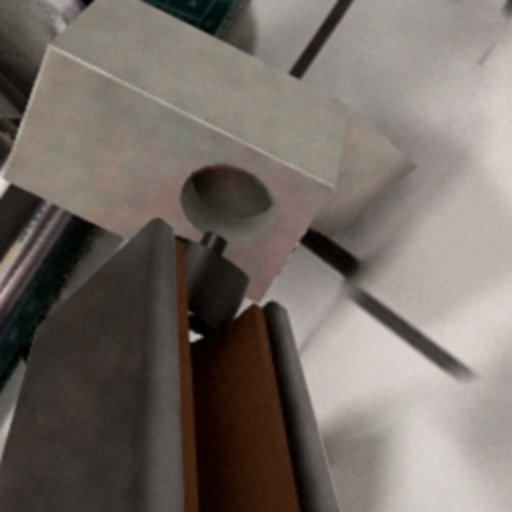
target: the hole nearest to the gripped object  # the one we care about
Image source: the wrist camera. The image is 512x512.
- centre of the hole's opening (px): (226, 204)
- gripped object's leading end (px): (216, 237)
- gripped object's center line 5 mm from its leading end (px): (201, 266)
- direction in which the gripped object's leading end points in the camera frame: [0.43, -0.77, 0.47]
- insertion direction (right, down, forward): [0.18, -0.43, 0.88]
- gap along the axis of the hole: 18.5 mm
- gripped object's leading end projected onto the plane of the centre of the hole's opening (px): (240, 172)
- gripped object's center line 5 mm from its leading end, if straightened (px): (208, 259)
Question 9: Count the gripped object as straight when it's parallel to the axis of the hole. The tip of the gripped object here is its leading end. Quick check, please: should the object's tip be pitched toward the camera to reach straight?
No
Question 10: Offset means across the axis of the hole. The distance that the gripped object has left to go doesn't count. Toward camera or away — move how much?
8.0 mm away from the camera.
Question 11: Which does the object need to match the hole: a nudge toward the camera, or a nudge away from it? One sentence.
It needs a nudge away from the camera.
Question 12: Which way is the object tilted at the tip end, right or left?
Right
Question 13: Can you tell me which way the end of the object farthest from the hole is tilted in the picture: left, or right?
Left
